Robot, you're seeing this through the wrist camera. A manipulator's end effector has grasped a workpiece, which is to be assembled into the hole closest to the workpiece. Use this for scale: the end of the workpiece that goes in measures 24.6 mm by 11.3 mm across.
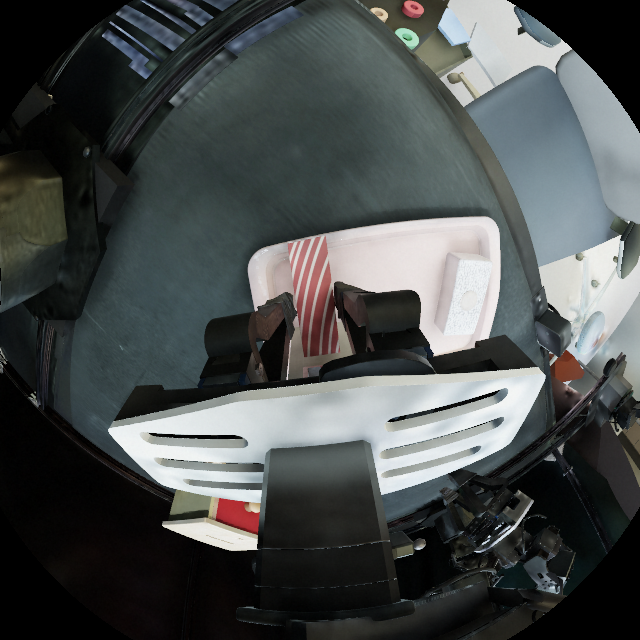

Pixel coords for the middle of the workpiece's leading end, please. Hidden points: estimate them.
x=322, y=352

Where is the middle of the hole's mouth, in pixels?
x=328, y=372

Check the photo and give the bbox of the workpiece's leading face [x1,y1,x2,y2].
[304, 347, 340, 357]

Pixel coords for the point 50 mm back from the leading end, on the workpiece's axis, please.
x=311, y=279

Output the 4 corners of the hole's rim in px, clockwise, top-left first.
x=307, y=368, x=347, y=363, x=350, y=376, x=307, y=381

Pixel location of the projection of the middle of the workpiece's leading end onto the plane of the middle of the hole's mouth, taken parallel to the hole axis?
x=323, y=359

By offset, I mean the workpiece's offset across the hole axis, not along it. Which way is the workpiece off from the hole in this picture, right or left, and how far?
Left, 2.3 mm

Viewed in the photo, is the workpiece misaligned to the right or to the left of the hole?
Left

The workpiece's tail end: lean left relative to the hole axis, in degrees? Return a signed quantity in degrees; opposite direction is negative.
1

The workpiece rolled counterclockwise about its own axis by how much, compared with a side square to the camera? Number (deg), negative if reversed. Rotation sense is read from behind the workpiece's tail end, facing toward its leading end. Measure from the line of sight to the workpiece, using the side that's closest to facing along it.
-1

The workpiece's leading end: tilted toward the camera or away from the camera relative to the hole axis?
Toward

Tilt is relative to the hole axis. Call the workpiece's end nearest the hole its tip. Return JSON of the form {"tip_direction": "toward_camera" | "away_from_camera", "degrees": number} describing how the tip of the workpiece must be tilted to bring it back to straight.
{"tip_direction": "away_from_camera", "degrees": 17}

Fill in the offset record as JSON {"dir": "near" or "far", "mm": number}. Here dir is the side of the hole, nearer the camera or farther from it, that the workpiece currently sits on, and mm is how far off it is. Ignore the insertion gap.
{"dir": "far", "mm": 14.2}

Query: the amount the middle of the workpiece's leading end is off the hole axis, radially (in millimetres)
14.4 mm
